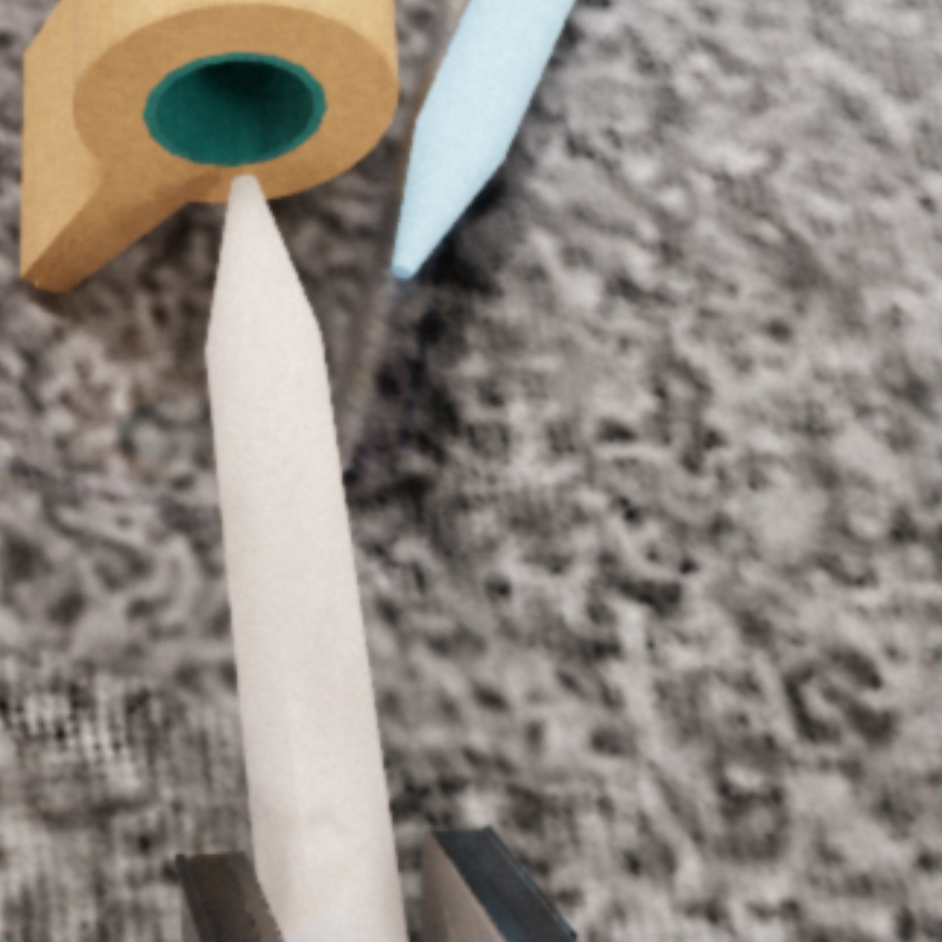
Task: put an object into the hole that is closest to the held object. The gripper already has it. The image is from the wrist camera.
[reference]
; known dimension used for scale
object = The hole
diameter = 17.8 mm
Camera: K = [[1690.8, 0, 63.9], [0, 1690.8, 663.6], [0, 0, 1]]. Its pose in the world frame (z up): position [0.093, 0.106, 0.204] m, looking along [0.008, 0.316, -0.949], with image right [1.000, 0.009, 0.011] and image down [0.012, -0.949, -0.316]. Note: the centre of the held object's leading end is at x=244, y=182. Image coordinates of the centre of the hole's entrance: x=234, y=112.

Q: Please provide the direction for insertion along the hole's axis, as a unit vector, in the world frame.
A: [0.00, 1.00, 0.00]
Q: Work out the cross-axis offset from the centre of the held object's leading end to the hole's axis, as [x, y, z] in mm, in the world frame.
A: [-1.9, 0.0, 8.2]
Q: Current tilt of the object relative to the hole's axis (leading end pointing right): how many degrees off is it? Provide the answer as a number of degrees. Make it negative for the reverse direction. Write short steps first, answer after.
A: Leading end at x=244, y=182
50 mm back along its center line: x=290, y=571
If it were straight, that would be at x=255, y=577
The difference has a component of 35.4 px right
At about 9.31 px/mm, that's 35.4 / 9.31 = 3.8 mm
Its rear end leans asin(3.8 / 50) = 4° that way, so its leading end points left
Answer: -4
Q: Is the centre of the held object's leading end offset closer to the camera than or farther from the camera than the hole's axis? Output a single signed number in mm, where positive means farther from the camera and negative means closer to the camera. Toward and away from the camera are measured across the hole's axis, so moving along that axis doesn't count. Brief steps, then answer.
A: Leading end at x=244, y=182, hole at x=234, y=112
Gap along the axis ≈ 3.7 mm
Pushed straight in, it lands at x=243, y=155
Its miss has a component of 44.1 px farther from the camera
Scale that way ≈ 5.25 px/mm
Offset = 44.1 / 5.25 = 8.4 mm
Answer: +8.4
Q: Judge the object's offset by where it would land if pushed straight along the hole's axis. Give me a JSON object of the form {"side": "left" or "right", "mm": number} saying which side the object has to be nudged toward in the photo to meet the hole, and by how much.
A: {"side": "left", "mm": 0.9}
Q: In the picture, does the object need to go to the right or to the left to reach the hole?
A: It needs to go to the left.
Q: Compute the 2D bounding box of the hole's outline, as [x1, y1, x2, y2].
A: [154, 60, 314, 159]
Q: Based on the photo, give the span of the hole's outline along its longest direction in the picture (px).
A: 160
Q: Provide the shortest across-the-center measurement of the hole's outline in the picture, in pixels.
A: 98
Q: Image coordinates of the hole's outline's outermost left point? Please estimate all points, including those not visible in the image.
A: x=154, y=117
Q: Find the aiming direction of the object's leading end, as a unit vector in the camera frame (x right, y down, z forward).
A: [-0.06, -0.94, 0.34]
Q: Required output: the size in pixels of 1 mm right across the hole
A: 8.8
